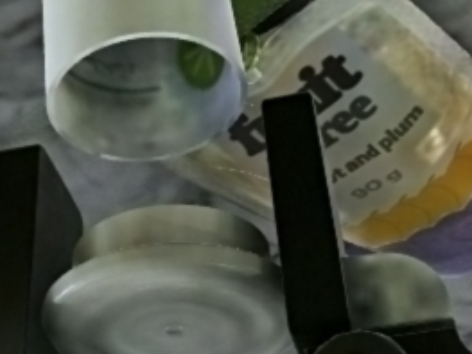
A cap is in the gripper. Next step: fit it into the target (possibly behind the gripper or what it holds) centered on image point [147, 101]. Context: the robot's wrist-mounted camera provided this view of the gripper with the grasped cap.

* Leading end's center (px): (171, 259)
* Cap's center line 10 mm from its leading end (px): (174, 324)
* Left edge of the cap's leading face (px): (73, 264)
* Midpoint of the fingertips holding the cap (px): (167, 155)
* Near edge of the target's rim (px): (139, 36)
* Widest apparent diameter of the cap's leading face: 197 px
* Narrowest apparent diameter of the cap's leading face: 102 px
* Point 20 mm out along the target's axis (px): (161, 214)
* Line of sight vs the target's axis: 50.6°
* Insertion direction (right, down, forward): [-0.10, -0.76, 0.64]
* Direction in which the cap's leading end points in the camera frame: [-0.02, -0.77, 0.63]
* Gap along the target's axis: 22.9 mm
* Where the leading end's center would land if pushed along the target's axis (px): (155, 129)
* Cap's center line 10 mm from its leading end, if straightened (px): (179, 324)
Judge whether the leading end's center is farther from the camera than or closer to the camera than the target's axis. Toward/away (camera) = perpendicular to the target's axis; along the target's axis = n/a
Farther
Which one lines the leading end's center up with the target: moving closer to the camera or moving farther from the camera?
Closer
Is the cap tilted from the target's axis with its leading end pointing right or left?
Right
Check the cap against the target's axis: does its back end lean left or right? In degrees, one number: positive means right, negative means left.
-4.2
